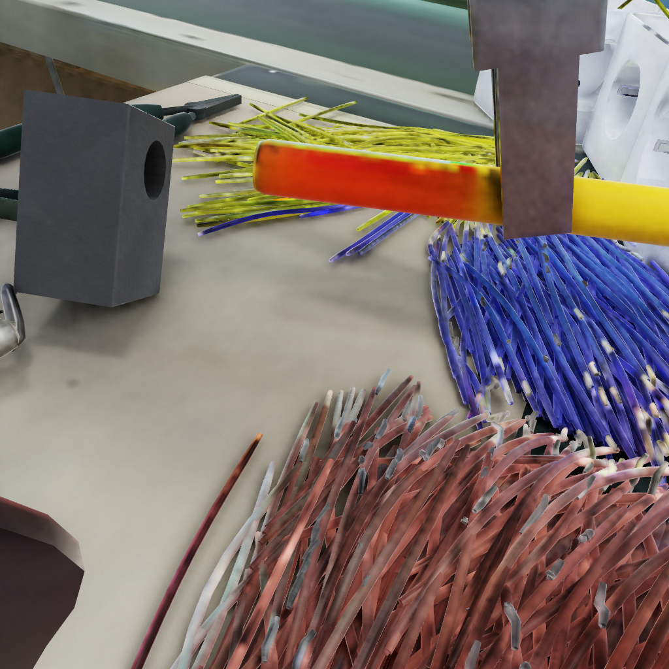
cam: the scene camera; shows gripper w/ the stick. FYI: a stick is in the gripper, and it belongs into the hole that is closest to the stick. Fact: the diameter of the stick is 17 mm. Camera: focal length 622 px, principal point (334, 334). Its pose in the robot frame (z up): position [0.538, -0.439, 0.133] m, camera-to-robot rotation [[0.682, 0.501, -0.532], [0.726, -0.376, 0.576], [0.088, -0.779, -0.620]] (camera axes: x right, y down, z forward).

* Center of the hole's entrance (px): (155, 170)
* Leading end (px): (258, 166)
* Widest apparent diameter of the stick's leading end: 52 px
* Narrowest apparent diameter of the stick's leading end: 11 px
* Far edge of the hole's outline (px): (165, 171)
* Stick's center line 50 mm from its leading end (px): (416, 185)
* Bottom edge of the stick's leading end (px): (255, 192)
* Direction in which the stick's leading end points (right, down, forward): [-0.99, -0.14, 0.07]
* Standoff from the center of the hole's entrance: 0.0330 m
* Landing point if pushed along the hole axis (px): (156, 151)

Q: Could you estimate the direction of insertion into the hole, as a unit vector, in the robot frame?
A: [-0.78, -0.62, 0.00]

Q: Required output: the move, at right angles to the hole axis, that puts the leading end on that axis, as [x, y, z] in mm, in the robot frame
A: [1.7, -2.1, -5.4]

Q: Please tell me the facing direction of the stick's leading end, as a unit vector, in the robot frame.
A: [-0.78, -0.63, -0.02]

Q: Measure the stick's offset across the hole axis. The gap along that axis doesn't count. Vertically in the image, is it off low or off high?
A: High

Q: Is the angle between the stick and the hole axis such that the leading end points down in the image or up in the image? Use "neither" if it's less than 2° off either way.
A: neither
